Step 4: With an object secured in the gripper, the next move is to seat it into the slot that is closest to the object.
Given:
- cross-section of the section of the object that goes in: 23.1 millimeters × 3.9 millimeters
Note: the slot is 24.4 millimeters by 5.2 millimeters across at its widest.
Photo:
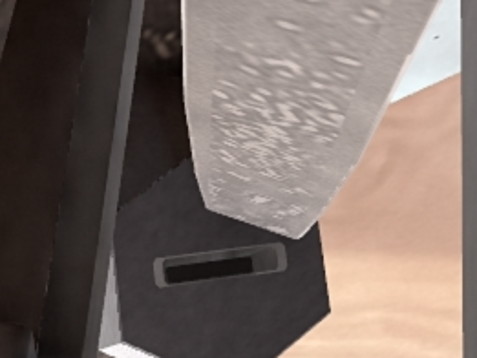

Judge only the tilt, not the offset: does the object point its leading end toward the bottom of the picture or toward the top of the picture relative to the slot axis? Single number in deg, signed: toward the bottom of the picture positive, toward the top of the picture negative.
4

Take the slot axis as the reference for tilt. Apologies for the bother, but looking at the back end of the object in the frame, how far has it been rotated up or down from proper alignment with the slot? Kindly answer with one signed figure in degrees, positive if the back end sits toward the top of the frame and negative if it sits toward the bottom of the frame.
+4°

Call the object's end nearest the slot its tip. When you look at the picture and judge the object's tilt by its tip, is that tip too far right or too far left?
The tip is too far right.

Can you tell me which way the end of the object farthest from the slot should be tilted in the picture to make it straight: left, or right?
Right
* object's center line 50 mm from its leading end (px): [265, 161]
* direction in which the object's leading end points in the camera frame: [-0.08, 0.38, 0.92]

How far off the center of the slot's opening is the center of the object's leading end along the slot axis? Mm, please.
Can't tell exactly when looking along the axis: roughly 21 to 55 mm. A look from the side would help.
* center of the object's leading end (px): [254, 216]
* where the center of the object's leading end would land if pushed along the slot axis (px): [225, 233]

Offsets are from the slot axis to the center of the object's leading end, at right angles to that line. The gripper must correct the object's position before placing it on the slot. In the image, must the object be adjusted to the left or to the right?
To the left
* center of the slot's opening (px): [220, 264]

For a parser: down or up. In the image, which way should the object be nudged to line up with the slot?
down

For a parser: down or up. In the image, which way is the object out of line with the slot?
up

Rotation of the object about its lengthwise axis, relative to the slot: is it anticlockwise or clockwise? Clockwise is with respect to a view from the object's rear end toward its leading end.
clockwise
